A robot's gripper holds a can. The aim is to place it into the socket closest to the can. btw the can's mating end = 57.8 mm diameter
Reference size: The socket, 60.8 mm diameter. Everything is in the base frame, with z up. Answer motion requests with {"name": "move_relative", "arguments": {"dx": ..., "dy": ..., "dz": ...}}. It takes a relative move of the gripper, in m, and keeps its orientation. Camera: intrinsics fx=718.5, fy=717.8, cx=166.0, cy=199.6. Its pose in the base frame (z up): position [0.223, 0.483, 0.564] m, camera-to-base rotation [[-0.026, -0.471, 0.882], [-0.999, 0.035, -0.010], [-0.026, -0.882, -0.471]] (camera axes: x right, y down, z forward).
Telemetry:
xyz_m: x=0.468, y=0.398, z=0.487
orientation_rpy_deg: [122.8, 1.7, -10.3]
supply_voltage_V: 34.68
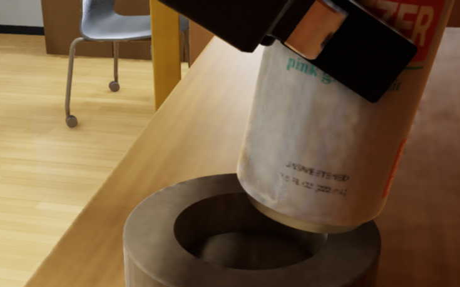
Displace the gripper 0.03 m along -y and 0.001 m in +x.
{"name": "move_relative", "arguments": {"dx": 0.001, "dy": -0.030, "dz": 0.000}}

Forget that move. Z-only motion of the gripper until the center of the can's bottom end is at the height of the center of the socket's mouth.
{"name": "move_relative", "arguments": {"dx": 0.000, "dy": 0.000, "dz": -0.010}}
